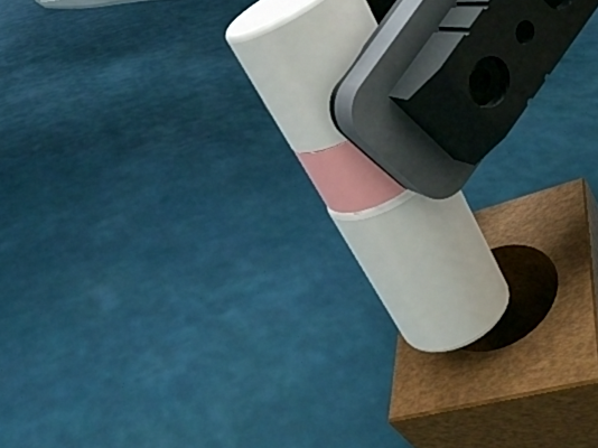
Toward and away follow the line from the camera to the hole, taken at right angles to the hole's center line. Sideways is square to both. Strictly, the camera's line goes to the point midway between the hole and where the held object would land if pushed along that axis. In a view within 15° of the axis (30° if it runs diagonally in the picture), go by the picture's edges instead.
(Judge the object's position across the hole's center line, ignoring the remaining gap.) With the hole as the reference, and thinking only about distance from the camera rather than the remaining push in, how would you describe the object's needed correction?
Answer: Further from the camera
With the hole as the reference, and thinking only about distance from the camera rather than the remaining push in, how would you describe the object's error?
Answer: Closer to the camera than the target
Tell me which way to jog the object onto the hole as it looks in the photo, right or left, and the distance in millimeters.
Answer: Right, 7.3 millimeters
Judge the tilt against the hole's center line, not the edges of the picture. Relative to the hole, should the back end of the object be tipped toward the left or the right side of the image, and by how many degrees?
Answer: Toward the left side, 7 degrees
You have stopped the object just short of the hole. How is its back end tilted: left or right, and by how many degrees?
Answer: Right, 7°
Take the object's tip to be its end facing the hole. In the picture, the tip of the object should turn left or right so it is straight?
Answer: right
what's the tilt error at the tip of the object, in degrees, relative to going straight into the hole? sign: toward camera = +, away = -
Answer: +9°
